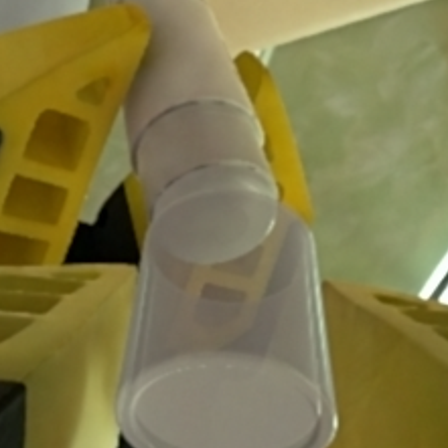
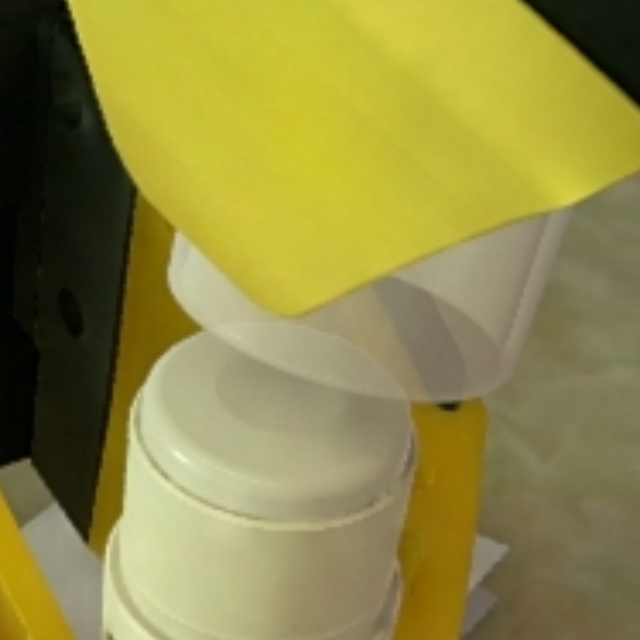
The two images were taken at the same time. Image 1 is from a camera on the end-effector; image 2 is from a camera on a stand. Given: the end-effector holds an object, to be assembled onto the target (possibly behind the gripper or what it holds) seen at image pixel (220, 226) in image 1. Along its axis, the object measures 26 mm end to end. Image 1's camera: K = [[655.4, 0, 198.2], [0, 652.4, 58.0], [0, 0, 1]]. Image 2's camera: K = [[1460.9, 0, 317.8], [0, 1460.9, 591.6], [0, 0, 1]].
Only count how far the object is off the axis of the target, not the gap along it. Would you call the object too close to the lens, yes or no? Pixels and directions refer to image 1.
Yes
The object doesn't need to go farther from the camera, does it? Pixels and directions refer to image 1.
Yes, it does.
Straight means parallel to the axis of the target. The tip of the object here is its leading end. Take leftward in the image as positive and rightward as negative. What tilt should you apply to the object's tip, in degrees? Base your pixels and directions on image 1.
14.6°
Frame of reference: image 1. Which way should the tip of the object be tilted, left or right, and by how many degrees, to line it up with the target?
Left, 14.6 degrees
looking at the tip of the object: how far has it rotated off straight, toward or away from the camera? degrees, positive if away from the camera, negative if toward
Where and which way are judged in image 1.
+5.6°
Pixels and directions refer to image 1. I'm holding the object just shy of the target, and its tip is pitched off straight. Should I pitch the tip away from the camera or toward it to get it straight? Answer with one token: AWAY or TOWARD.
TOWARD
